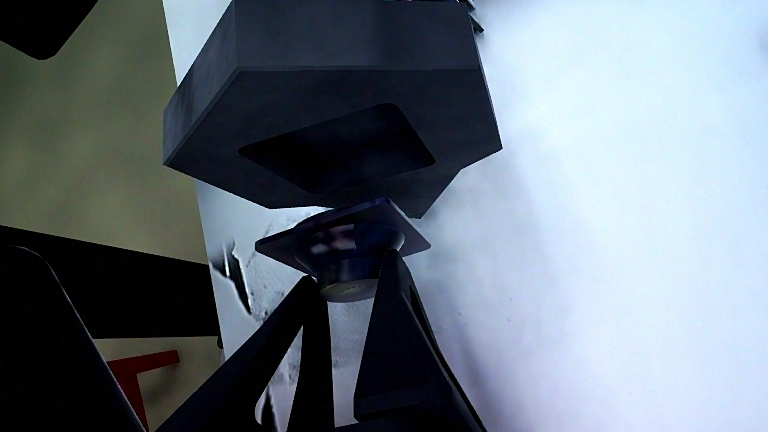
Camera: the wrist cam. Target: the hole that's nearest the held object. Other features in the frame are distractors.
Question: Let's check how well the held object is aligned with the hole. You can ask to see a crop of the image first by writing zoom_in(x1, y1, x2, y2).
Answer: zoom_in(140, 0, 530, 390)
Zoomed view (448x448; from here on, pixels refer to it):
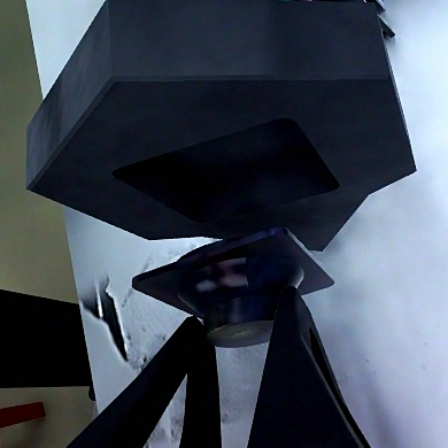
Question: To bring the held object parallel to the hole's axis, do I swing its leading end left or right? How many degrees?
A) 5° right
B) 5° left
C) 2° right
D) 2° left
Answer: C
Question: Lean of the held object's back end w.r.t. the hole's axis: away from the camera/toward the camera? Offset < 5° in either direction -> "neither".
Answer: Toward
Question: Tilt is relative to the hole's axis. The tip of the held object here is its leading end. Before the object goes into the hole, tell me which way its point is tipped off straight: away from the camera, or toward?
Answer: Away
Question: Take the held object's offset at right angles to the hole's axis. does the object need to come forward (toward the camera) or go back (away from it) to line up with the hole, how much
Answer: forward, 26.7 mm
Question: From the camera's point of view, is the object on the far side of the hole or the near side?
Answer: The far side
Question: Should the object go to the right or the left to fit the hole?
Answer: It should go to the right.
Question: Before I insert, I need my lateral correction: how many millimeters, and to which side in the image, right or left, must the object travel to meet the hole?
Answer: 2.4 mm, right
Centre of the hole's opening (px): (236,181)
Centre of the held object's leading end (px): (238,266)
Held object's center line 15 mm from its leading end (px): (244,307)
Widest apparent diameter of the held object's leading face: 138 px
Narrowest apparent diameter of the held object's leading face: 57 px
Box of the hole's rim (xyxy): [105, 114, 342, 224]
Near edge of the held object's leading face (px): (233,234)
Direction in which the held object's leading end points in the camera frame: [-0.17, -0.89, 0.43]
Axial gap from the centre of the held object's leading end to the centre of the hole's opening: 0.0195 m
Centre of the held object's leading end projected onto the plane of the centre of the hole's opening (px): (232,213)
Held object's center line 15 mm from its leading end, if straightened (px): (243,309)
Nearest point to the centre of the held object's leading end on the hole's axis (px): (243,241)
